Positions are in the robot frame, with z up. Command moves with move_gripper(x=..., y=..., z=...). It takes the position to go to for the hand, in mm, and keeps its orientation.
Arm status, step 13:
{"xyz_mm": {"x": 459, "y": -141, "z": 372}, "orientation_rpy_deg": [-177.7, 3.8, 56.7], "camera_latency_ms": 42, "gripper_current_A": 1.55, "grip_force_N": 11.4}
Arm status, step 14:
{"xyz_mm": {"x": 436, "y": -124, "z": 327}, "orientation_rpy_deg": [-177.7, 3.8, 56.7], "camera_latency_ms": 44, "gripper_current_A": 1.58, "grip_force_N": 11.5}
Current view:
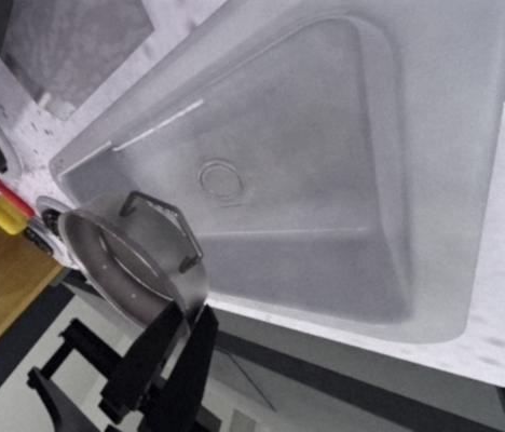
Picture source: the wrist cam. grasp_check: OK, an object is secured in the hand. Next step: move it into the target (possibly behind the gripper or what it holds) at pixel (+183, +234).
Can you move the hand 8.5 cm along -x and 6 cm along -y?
move_gripper(x=351, y=-184, z=327)
